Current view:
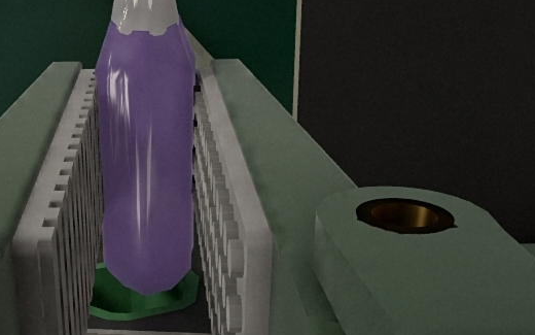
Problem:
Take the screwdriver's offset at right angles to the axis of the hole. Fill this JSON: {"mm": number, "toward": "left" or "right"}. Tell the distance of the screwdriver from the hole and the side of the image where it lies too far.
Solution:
{"mm": 4, "toward": "right"}

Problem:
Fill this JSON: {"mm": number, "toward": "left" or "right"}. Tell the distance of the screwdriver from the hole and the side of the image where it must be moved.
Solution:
{"mm": 4, "toward": "left"}

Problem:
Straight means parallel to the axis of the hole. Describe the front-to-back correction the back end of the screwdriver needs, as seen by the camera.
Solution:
Leaning away from the camera

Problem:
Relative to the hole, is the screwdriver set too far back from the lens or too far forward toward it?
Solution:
Too far forward toward the lens, 1 mm.
